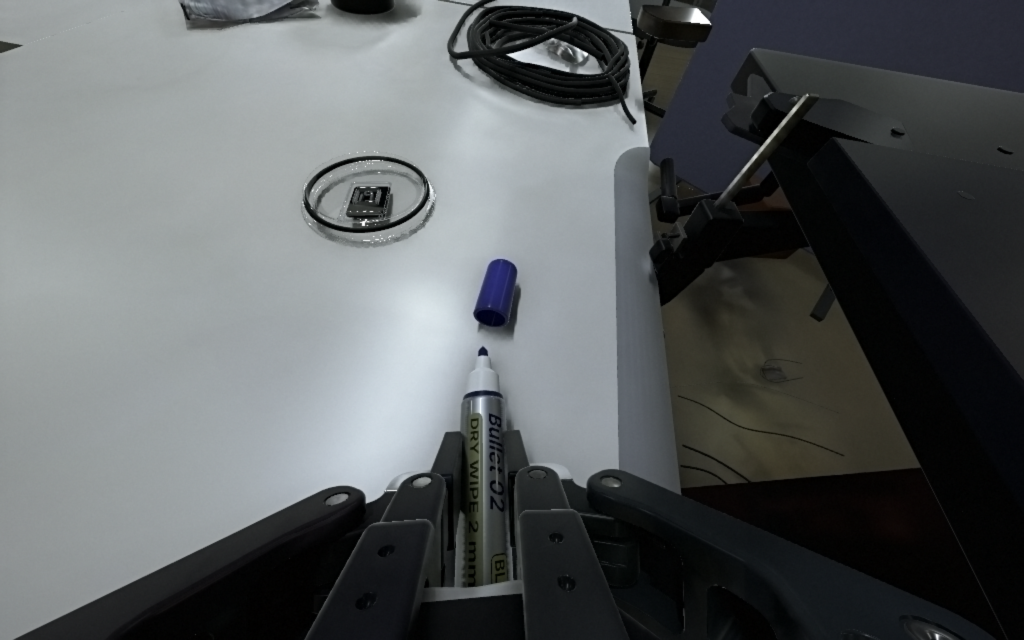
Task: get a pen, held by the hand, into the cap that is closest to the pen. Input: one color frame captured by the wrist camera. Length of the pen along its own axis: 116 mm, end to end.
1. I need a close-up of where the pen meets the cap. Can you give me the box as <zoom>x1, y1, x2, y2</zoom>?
<zoom>420, 280, 550, 410</zoom>
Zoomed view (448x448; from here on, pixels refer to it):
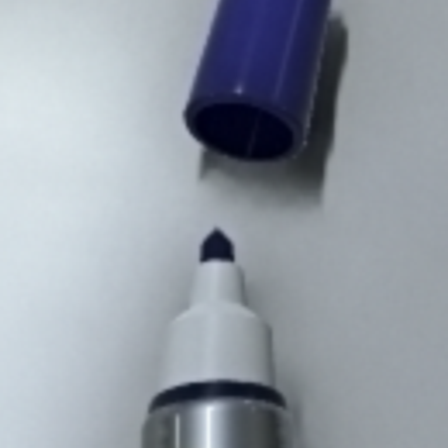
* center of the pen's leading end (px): (216, 225)
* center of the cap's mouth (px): (243, 131)
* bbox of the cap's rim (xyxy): [194, 102, 293, 158]
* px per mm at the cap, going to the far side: 3.4
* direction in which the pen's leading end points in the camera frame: [-0.06, -0.85, 0.53]
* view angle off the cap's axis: 59 degrees
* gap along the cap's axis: 18.2 mm
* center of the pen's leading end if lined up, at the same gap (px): (217, 237)
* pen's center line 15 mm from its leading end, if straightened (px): (191, 325)
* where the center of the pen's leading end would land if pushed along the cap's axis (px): (243, 117)
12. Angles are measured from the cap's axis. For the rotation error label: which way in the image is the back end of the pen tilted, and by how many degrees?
Right, 13°
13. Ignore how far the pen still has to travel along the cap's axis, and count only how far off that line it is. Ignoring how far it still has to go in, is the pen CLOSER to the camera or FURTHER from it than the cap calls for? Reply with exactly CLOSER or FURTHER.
CLOSER
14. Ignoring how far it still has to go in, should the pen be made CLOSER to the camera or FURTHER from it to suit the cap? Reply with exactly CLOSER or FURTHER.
FURTHER
